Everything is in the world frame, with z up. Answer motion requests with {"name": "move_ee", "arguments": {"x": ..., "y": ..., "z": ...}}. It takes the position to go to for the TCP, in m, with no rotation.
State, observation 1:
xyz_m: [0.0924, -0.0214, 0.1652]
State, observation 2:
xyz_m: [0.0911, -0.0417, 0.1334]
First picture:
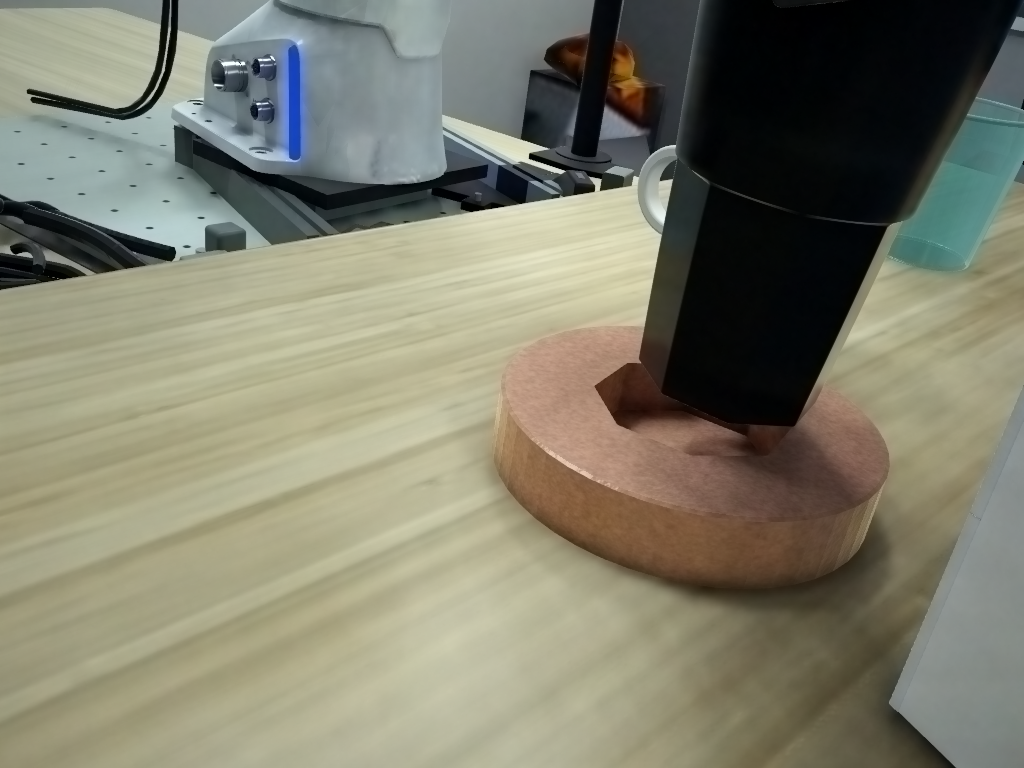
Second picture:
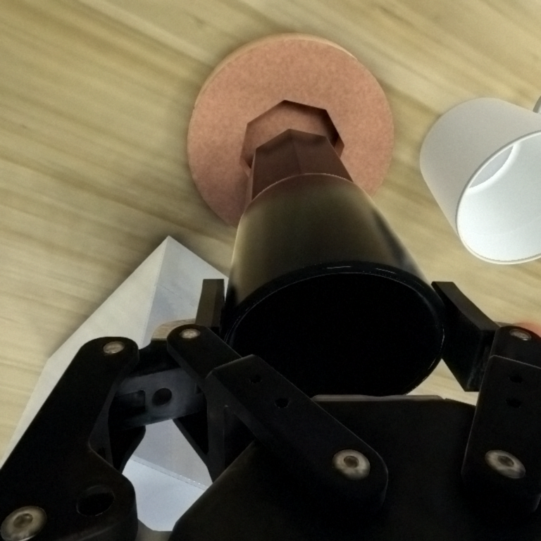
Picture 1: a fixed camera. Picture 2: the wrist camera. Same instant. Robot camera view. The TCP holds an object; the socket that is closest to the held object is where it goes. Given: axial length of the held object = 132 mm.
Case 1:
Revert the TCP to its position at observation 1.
{"name": "move_ee", "arguments": {"x": 0.0924, "y": -0.0214, "z": 0.1652}}

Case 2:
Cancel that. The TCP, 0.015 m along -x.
{"name": "move_ee", "arguments": {"x": 0.0761, "y": -0.0417, "z": 0.1334}}
